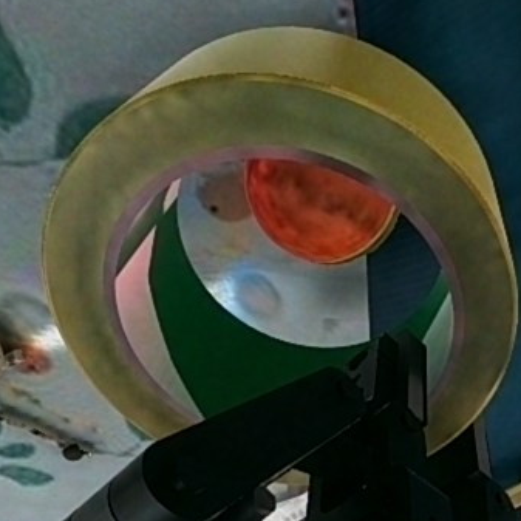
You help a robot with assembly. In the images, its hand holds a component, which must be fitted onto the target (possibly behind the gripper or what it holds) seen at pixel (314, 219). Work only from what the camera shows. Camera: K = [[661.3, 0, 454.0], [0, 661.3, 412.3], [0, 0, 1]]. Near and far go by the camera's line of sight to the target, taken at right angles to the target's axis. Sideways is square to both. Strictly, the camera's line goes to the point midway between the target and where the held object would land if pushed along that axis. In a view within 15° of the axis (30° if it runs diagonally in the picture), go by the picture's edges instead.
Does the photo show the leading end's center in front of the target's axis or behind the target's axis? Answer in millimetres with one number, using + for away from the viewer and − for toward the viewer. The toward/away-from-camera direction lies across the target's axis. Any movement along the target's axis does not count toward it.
2
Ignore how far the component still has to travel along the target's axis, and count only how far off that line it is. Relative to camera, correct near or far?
Near
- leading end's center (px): (314, 236)
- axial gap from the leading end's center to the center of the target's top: 6 mm
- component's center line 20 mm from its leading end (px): (305, 269)
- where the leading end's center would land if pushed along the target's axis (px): (318, 226)
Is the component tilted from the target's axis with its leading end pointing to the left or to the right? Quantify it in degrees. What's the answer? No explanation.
0°
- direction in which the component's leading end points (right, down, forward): [-0.04, -0.63, 0.78]
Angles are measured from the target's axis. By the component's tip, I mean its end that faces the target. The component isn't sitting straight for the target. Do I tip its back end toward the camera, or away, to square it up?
Away
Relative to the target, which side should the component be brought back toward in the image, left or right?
Left
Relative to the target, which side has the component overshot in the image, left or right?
Right
